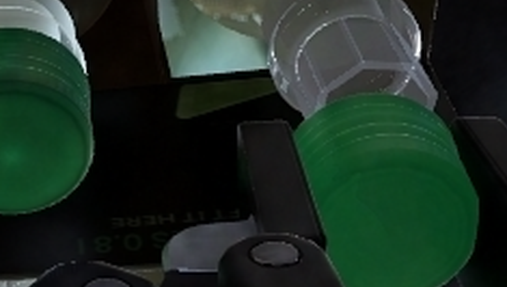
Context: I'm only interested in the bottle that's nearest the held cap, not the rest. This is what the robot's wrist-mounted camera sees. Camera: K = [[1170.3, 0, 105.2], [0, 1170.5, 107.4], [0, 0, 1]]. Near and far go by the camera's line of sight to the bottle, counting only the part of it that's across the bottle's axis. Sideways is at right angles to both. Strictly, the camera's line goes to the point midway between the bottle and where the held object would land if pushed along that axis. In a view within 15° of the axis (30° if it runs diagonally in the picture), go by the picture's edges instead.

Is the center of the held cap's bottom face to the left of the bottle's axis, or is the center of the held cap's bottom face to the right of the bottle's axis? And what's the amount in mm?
4.2 mm left
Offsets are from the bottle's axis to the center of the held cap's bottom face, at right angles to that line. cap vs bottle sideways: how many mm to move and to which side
4.2 mm, right
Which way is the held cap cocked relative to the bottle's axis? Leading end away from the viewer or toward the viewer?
Away
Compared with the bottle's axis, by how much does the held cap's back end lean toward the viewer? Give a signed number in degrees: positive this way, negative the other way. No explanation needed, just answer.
7.6
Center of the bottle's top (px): [373, 113]
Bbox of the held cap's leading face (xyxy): [279, 87, 452, 235]
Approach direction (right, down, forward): [-0.08, -0.56, 0.83]
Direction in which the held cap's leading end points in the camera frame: [0.02, -0.48, 0.88]
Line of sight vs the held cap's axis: 33.0°
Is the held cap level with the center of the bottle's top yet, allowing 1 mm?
No
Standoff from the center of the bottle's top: 12.6 mm
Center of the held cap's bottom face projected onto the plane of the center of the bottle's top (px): [343, 115]
